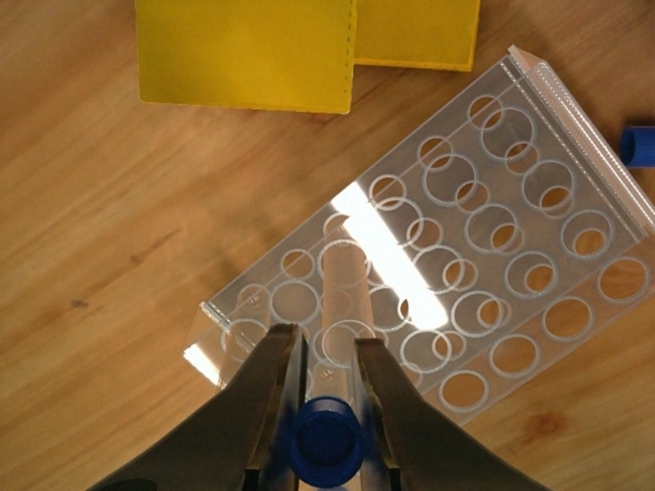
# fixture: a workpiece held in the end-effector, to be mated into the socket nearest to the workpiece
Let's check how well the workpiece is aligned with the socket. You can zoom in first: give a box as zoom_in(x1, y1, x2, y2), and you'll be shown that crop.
zoom_in(240, 251, 480, 491)
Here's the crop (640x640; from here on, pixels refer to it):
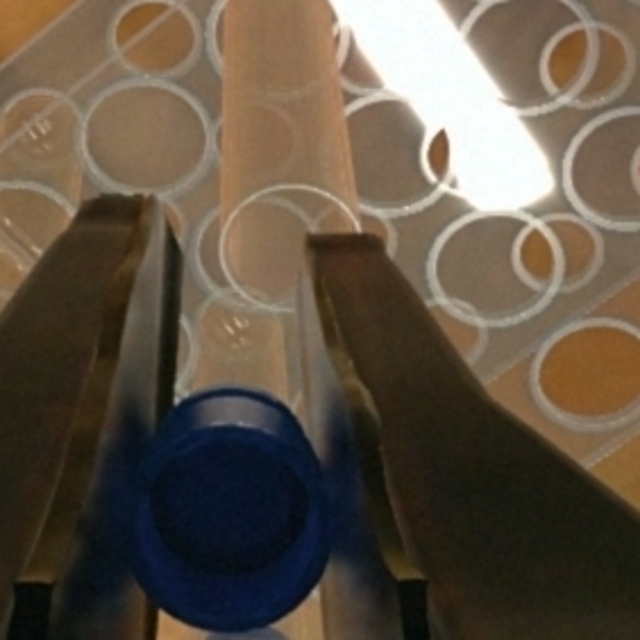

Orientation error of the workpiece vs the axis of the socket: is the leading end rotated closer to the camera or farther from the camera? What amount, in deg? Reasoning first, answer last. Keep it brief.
If it were straight, the workpiece would be seen about 36° from end-on
It's seen about 15° from end-on
Its rear end leans 36 - 15 = 21° closer to the camera, so its leading end points farther from the camera
Answer: farther, 21 deg
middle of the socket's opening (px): (291, 248)
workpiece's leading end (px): (231, 456)
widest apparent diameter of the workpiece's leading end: 157 px
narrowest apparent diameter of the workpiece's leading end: 155 px
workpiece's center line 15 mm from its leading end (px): (228, 521)
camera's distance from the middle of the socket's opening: 16.1 cm
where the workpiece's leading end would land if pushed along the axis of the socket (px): (233, 250)
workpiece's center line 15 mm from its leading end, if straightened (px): (229, 601)
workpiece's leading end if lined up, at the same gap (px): (300, 453)
